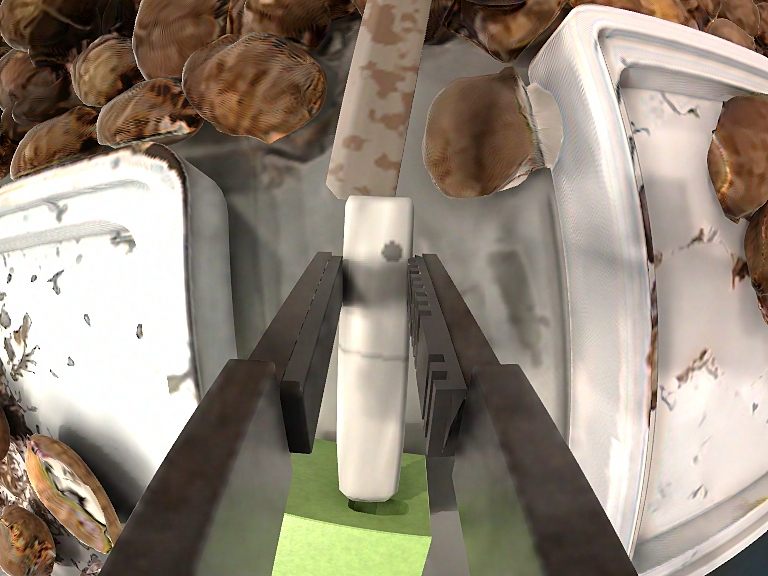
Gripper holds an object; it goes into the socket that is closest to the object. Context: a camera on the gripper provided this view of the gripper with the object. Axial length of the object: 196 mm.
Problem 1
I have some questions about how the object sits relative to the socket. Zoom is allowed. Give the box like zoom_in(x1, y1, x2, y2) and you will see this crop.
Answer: zoom_in(210, 280, 500, 570)
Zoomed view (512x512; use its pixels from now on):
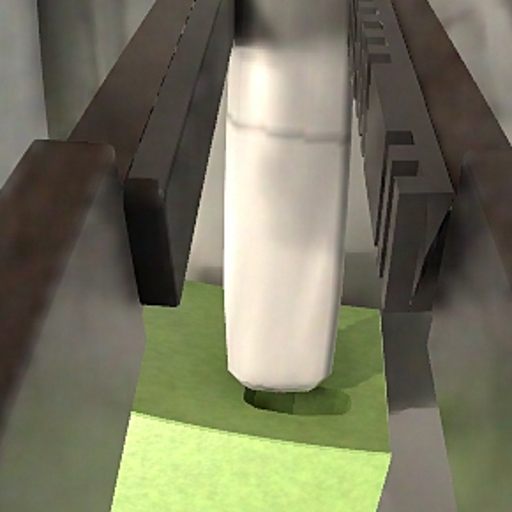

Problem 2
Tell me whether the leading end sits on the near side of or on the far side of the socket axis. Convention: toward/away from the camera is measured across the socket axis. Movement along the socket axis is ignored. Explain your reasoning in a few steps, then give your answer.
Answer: Leading end at [279, 384], socket at [298, 399]
Gap along the axis ≈ 1.4 mm
Pushed straight in, it lands at [278, 390]
Its miss has a component of 5.5 px to the far side
Scale that way ≈ 2.89 px/mm
Offset = 5.5 / 2.89 = 1.9 mm
So: Far side

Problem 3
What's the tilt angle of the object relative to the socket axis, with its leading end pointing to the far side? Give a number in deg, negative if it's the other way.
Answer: 13

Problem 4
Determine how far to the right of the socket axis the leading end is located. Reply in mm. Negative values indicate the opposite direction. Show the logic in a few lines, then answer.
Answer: Leading end at [279, 384], socket at [298, 399]
Gap along the axis ≈ 1.4 mm
Pushed straight in, it lands at [278, 390]
Its miss has a component of 20.7 px left
Scale that way ≈ 5.2 px/mm
Offset = 20.7 / 5.2 = 4.0 mm
So: -4.0

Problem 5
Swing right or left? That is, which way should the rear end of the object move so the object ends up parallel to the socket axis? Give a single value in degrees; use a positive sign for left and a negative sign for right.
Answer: -4

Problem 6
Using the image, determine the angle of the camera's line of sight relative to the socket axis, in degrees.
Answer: 54°

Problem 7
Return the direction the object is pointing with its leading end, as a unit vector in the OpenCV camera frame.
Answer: [-0.05, 0.96, 0.27]

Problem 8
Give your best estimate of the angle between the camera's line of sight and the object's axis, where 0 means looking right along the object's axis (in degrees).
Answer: 42°

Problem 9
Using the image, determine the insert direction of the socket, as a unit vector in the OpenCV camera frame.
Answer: [-0.13, 0.99, 0.06]

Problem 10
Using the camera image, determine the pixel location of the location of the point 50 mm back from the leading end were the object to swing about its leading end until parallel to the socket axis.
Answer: [315, 143]
